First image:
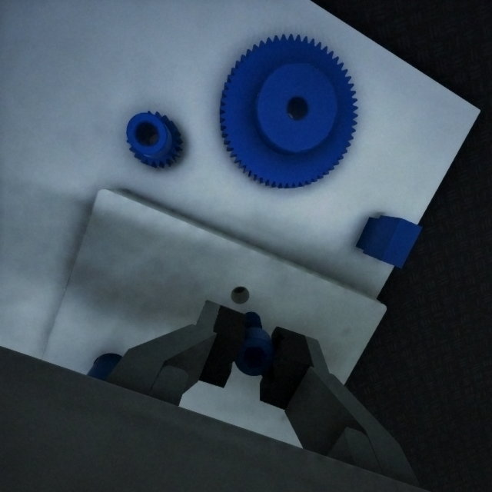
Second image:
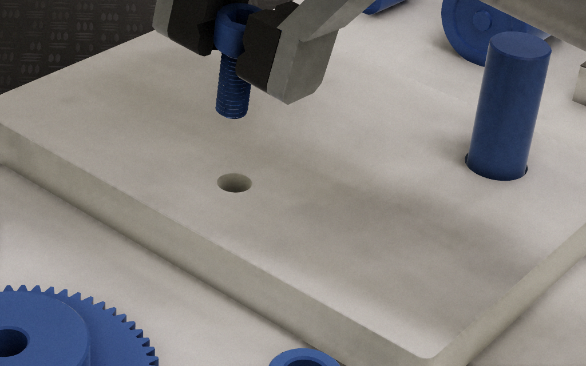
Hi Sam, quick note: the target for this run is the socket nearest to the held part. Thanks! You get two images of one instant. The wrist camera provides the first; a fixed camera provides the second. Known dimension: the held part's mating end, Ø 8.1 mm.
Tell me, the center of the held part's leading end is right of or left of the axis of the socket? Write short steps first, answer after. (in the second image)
Leading end at (231, 110), socket at (234, 182)
Gap along the axis ≈ 19.2 mm
Pushed straight in, it lands at (227, 174)
Its miss has a component of 7.3 px left
Scale that way ≈ 3.86 px/mm
Offset = 7.3 / 3.86 = 1.9 mm
Final answer: left
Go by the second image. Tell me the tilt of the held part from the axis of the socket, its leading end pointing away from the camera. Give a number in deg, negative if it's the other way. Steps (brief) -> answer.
If it were straight, the held part would be seen about 60° from end-on
It's seen about 54° from end-on
Its rear end leans 60 - 54 = 6° closer to the camera, so its leading end points farther from the camera
Final answer: 6
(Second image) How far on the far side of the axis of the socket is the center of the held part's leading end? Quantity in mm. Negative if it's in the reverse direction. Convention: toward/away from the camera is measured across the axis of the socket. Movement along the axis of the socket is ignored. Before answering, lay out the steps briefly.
The second image: leading end at (231, 110), socket at (234, 182)
The first image: leading end at (250, 320), socket at (240, 295)
Let g be the gap along the axis, d the offset away from the second image's camera, and s the offset to the right in the second image
s ≈ -1.9 mm
In the second image it looks 18.1 mm out along the axis: 0.84 g + 0.54 d = 18.1
In the first image it looks 11.0 mm out along the axis: 0.4 g + 0.91 d + 0.07 s = 11.0
Solving: g = 19.1 mm, d = 3.9 mm
Final answer: 3.9
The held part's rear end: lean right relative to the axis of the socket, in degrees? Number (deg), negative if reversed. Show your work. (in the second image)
Leading end at (231, 110)
20 mm back along its center line: (239, 43)
If it were straight, that would be at (235, 38)
The difference has a component of 4.3 px right
At about 4.14 px/mm, that's 4.3 / 4.14 = 1.0 mm
Its rear end leans asin(1.0 / 20) = 3° that way, so its leading end points left
Final answer: 3
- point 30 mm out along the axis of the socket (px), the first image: (246, 327)
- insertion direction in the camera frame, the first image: [-0.11, -0.21, 0.97]
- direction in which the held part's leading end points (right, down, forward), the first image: [-0.02, -0.11, 0.99]
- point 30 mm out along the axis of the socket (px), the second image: (240, 79)
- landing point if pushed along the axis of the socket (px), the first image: (245, 301)
